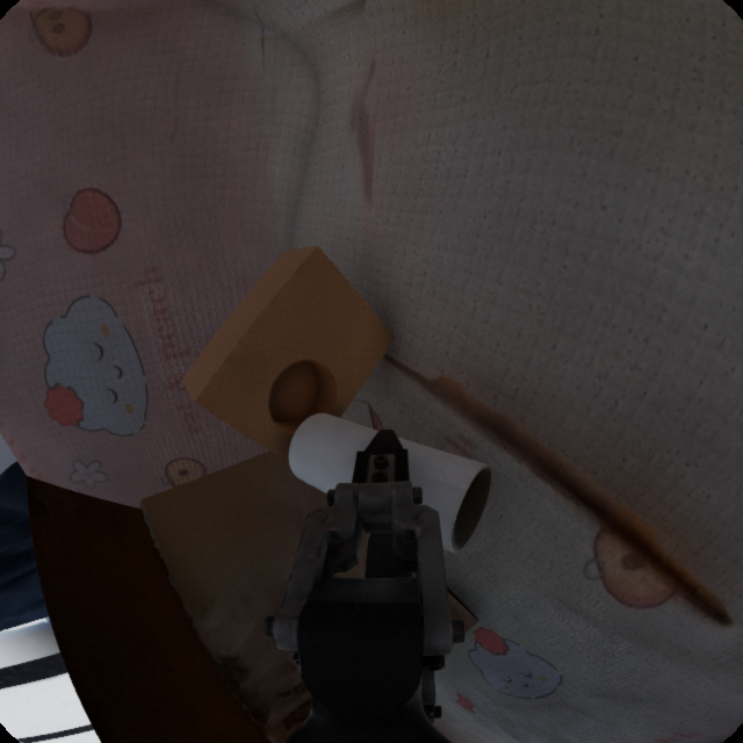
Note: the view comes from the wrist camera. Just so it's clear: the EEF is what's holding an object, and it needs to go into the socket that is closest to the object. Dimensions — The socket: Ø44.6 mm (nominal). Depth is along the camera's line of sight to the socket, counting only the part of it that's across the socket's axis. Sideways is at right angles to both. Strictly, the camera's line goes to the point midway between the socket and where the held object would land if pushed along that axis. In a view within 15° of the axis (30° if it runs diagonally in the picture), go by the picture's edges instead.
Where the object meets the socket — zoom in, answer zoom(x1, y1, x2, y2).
zoom(220, 290, 570, 640)
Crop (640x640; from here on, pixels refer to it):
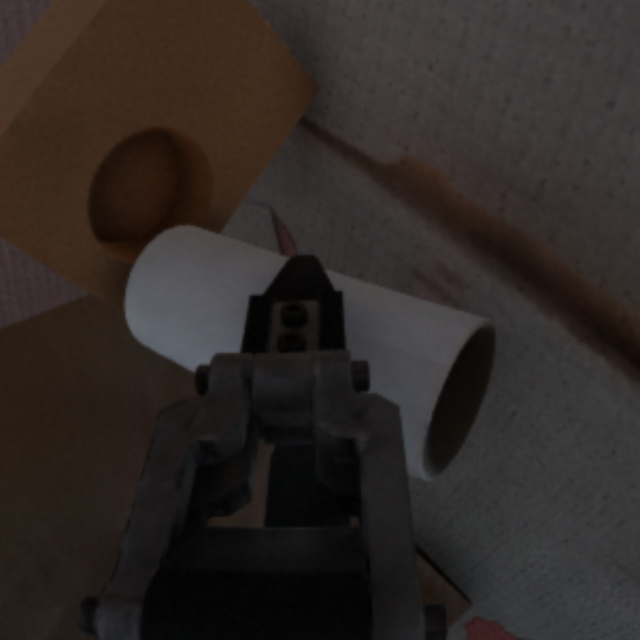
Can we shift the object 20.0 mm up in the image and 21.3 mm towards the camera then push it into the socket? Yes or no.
No. Tilt the object's back end 9° down in the image and 8° towards the camera, pivoting on its leading end. Then make that move, and slide it straight in.
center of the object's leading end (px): [175, 288]
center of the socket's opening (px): [153, 197]
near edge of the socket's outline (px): [102, 159]
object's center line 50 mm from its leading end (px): [300, 341]
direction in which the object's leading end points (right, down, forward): [-0.78, -0.16, 0.61]
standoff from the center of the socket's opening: 7.6 mm
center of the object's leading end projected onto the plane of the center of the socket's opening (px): [163, 279]
